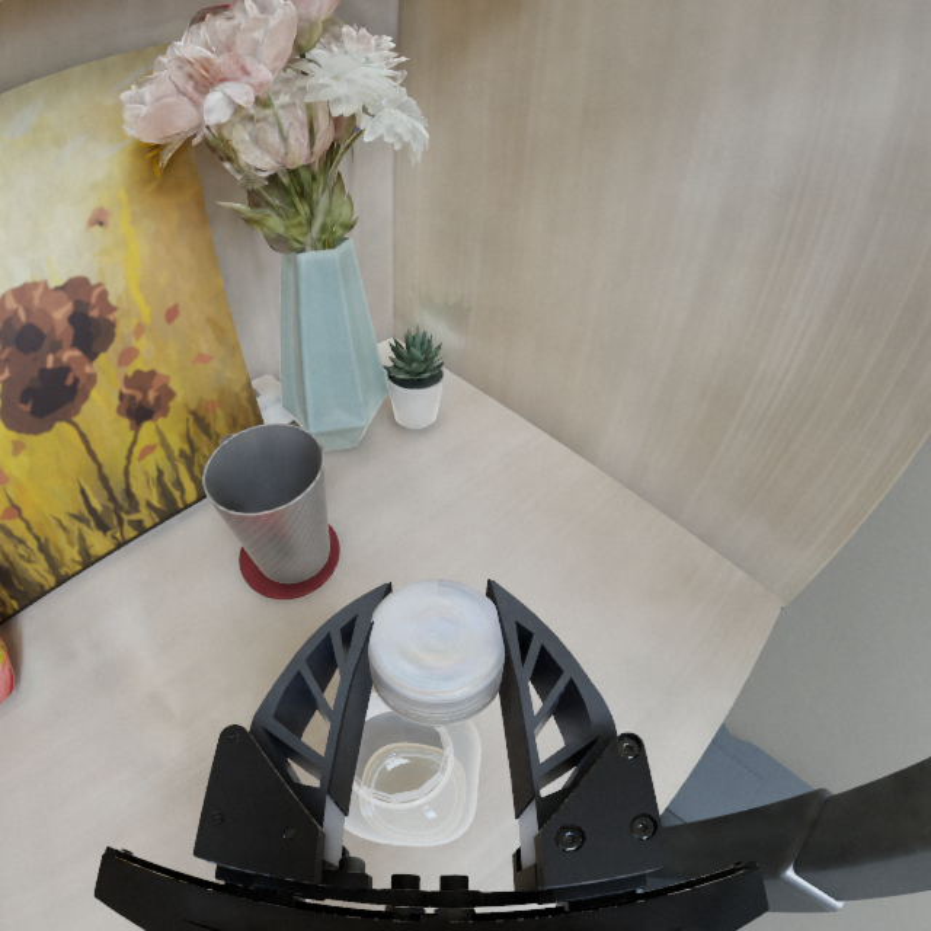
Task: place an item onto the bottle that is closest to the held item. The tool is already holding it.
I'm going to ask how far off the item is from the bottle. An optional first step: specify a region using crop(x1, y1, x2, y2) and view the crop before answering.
crop(280, 510, 640, 870)
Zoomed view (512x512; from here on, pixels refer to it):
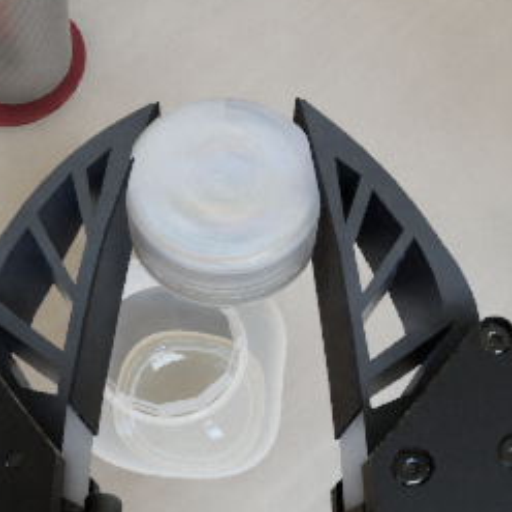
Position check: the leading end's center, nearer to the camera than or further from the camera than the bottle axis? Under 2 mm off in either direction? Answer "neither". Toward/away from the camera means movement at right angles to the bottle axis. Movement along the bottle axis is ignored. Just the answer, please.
further
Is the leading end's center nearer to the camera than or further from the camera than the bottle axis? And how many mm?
further, 21 mm
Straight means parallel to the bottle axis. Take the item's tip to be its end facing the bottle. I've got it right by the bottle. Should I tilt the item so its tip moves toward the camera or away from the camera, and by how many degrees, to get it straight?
Tip away from the camera, 5°
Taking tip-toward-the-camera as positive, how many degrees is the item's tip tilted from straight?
5 degrees
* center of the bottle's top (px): (160, 333)
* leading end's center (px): (223, 220)
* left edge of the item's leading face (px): (128, 229)
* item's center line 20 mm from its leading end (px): (223, 175)
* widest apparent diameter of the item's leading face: 190 px
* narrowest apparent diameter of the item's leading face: 166 px
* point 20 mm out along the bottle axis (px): (152, 313)
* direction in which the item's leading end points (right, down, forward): [-0.05, 0.77, 0.64]
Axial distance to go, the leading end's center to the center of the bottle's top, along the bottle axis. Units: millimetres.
Can't tell exactly from nearly end-on: probably 0 to 16 mm. A look from the side would help.
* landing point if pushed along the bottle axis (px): (223, 236)
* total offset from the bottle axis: 27 mm
